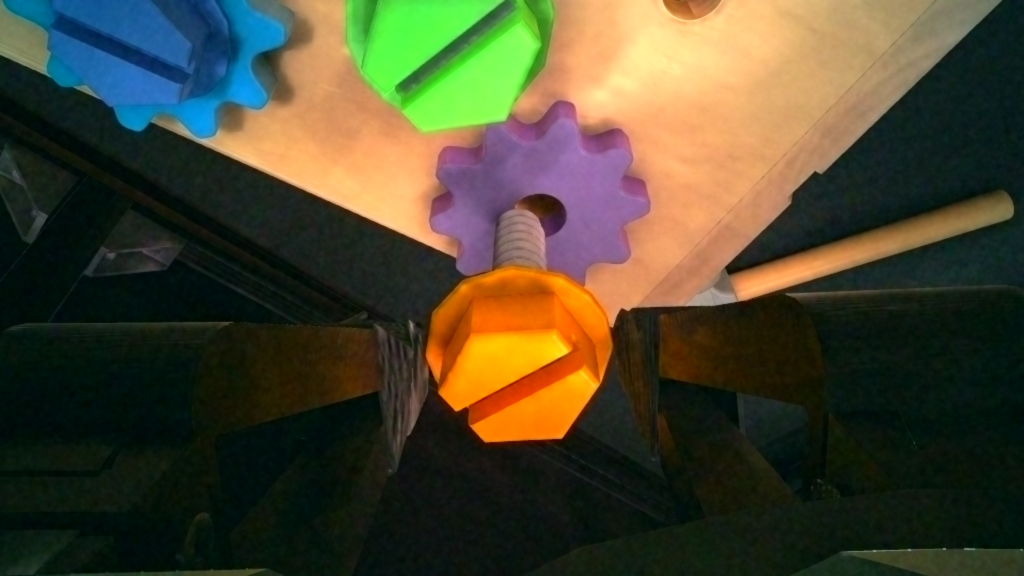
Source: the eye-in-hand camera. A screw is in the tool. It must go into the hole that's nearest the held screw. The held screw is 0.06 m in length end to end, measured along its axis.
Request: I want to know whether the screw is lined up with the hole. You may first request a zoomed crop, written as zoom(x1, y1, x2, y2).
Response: zoom(450, 170, 670, 390)
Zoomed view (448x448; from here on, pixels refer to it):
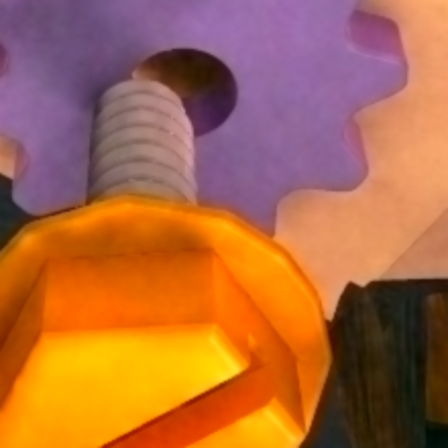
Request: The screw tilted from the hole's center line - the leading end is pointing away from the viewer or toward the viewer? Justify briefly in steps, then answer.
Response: If it were straight, the screw would be seen about 37° from end-on
It's seen about 27° from end-on
Its rear end leans 37 - 27 = 10° toward the viewer, so its leading end points away from the viewer
Answer: away
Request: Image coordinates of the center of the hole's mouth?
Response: [181, 95]
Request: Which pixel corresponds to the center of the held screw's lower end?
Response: [139, 117]
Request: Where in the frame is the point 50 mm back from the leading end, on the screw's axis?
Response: [135, 374]
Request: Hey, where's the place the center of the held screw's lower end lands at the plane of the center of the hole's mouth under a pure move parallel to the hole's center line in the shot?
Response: [138, 96]
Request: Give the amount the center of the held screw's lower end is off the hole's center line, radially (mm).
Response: 5.1 mm
